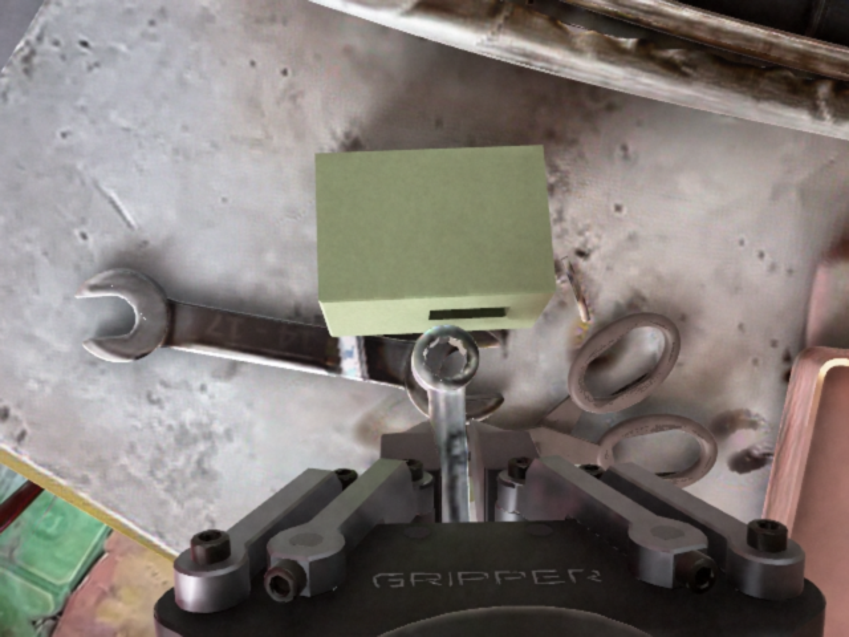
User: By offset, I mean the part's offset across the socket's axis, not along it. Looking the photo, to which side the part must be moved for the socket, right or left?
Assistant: Right
